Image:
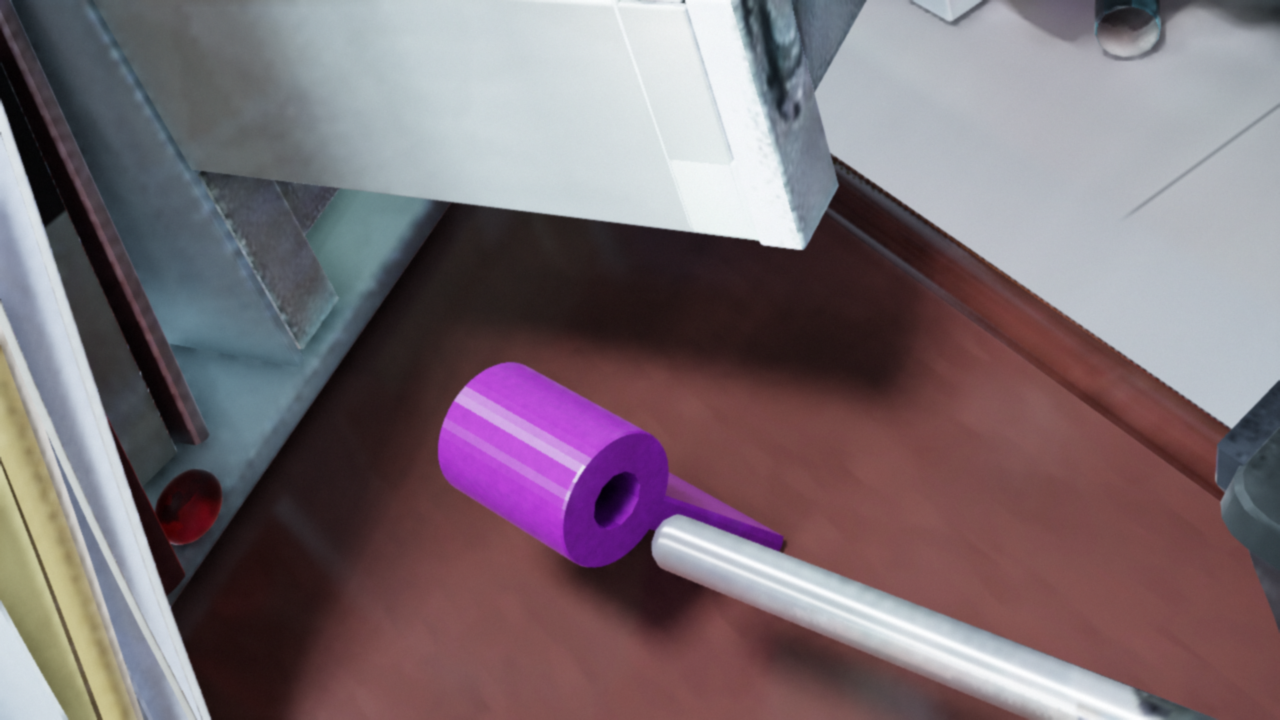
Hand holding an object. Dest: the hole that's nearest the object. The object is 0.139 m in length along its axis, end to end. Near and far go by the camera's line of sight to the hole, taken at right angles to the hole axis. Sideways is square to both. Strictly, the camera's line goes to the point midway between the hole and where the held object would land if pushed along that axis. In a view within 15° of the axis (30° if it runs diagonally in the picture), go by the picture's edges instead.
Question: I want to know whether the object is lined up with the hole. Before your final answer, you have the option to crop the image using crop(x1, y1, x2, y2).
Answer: crop(570, 400, 870, 700)
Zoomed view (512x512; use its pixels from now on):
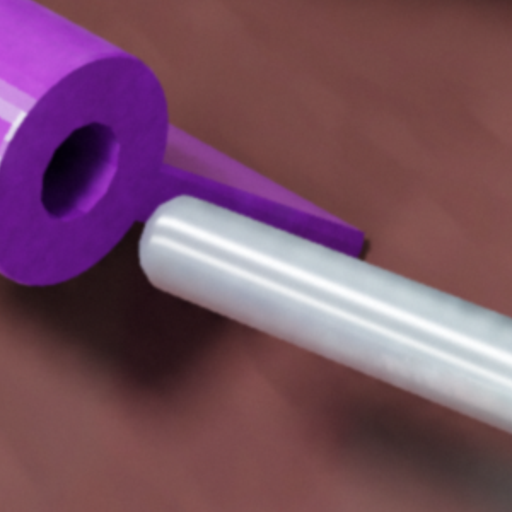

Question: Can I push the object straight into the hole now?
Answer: Not yet. Tilt the object's back end 7 degrees toward the bottom of the picture and 4 degrees to the far side, pivoting on its leading end. Move the object 1.5 mm toward the top of the picture and 1.2 mm to the far side. Then guide it straight in.

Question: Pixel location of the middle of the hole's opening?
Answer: (80, 172)

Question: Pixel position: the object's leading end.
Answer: (160, 236)

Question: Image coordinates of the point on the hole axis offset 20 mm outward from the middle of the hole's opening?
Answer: (220, 254)

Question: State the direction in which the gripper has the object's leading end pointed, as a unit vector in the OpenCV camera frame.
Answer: [-0.72, -0.23, 0.66]

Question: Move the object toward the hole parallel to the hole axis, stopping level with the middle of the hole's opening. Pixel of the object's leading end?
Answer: (67, 181)

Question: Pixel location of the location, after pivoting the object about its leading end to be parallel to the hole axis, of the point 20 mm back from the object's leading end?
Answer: (308, 323)
